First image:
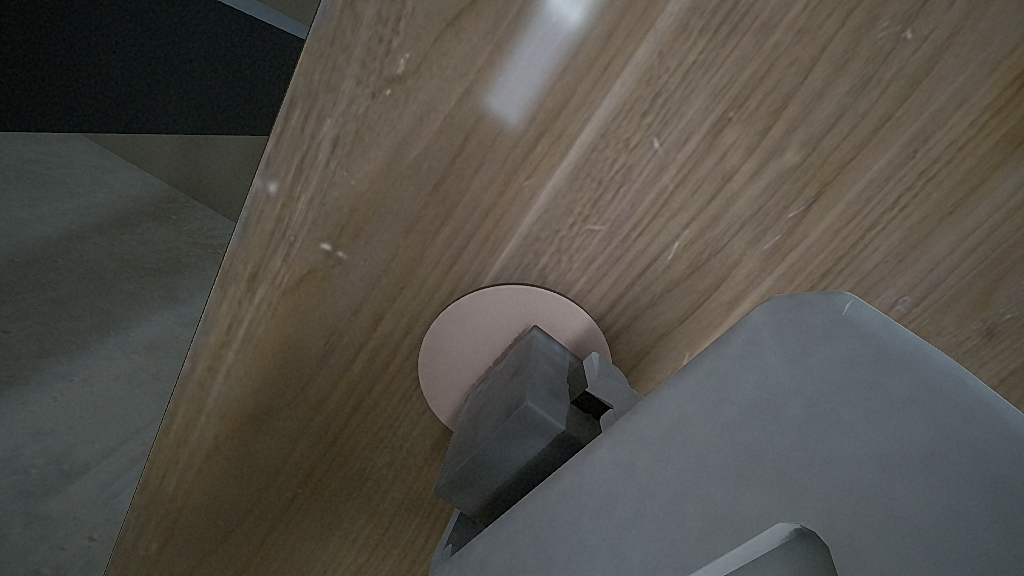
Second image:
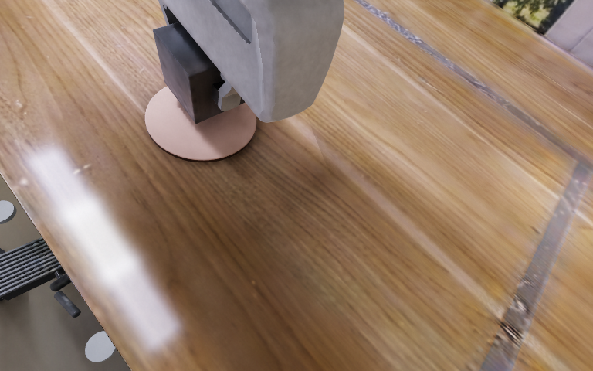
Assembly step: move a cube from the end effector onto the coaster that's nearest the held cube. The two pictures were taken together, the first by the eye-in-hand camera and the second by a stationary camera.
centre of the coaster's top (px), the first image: [514, 376]
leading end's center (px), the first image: [544, 396]
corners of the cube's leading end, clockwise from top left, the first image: [535, 322], [629, 395], [553, 460], [464, 397]
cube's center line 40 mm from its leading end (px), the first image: [542, 464]
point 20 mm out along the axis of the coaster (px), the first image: [512, 401]
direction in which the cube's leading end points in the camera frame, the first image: [0.10, -0.36, 0.93]
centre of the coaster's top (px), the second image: [203, 115]
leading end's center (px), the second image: [208, 92]
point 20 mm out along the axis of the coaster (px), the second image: [202, 99]
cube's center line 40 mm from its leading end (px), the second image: [205, 55]
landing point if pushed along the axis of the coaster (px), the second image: [208, 105]
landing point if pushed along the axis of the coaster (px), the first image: [543, 376]
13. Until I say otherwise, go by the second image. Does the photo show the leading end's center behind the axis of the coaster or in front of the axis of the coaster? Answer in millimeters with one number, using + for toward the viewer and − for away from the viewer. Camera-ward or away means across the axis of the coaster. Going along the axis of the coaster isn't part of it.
-13.7
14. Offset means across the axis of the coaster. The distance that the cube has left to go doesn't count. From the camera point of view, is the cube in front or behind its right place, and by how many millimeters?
Behind, 13.7 mm
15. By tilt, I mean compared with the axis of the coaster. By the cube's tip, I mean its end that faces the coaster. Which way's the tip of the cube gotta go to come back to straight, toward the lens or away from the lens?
Toward
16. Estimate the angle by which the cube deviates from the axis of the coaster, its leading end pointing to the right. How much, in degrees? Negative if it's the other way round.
1.4
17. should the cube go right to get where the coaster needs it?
no
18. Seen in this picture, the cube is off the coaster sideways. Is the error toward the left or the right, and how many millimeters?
Toward the right, 5.2 mm
